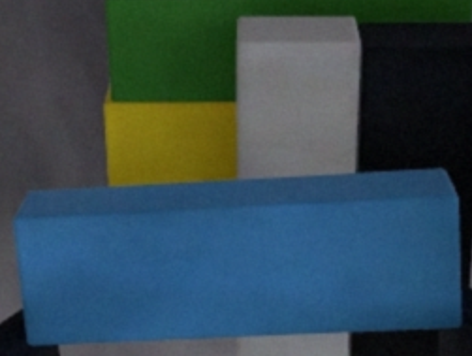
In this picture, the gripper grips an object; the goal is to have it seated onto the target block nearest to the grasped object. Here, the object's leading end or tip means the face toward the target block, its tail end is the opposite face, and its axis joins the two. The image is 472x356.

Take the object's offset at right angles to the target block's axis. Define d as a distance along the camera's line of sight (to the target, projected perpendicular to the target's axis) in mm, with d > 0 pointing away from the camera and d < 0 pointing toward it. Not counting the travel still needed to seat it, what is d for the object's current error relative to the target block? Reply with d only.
-3.4

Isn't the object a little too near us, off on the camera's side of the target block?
Yes

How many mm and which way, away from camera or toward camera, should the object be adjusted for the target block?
3.4 mm away from the camera.

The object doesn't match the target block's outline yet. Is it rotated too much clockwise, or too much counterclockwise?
It's rotated too much counterclockwise.

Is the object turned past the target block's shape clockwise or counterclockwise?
counterclockwise

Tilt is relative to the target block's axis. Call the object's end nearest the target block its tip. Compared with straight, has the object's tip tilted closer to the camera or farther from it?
Farther from the camera.

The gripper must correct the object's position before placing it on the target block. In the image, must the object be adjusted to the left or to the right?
To the left

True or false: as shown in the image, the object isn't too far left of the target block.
True
